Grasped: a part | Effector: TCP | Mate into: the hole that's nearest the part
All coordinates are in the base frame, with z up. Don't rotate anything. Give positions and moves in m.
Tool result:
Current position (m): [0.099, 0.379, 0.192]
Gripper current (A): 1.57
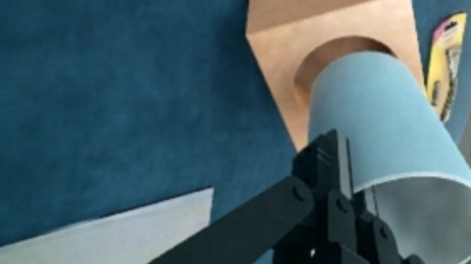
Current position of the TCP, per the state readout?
[0.099, 0.379, 0.192]
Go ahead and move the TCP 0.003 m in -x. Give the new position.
[0.096, 0.379, 0.192]
